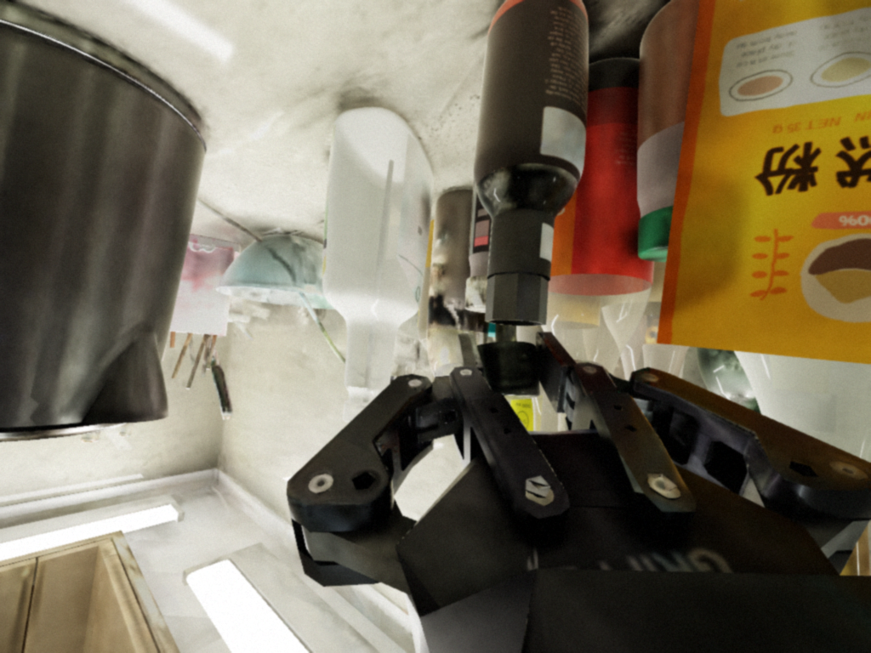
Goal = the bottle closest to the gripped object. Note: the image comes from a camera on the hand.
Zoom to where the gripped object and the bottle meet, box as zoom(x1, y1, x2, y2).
zoom(420, 280, 550, 410)
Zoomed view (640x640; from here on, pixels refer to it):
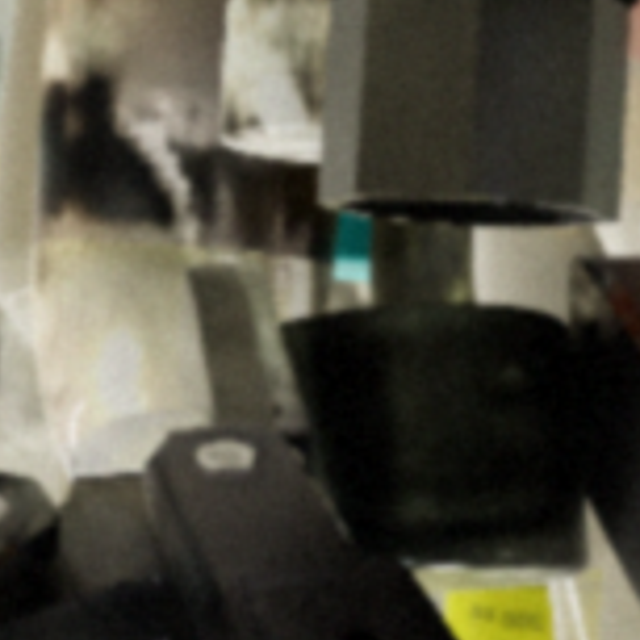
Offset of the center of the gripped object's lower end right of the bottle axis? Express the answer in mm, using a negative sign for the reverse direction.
-5.5
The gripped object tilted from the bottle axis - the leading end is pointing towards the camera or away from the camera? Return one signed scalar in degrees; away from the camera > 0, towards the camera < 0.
+10
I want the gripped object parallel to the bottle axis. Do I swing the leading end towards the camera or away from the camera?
towards
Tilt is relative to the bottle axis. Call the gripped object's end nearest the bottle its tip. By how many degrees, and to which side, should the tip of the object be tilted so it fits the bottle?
8° to the right
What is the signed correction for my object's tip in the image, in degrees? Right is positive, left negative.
8°
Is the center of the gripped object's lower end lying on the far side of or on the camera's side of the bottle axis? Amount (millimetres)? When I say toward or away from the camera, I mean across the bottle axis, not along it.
Unclear from this view: somewhere between 5.0 mm to the far side and 22.0 mm to the far side. I'd look again from closer, or from another side.
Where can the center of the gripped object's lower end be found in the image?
(400, 339)
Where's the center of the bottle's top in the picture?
(464, 212)
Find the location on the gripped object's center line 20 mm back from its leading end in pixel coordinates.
(417, 537)
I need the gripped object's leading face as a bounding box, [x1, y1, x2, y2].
[236, 300, 567, 370]
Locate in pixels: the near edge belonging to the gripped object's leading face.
(394, 302)
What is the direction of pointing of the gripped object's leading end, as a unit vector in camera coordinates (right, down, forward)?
[-0.03, -0.96, 0.27]
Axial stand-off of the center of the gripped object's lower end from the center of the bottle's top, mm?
12.5 mm
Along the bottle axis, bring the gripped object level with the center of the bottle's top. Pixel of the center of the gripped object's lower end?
(407, 217)
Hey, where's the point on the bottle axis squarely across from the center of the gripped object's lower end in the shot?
(457, 341)
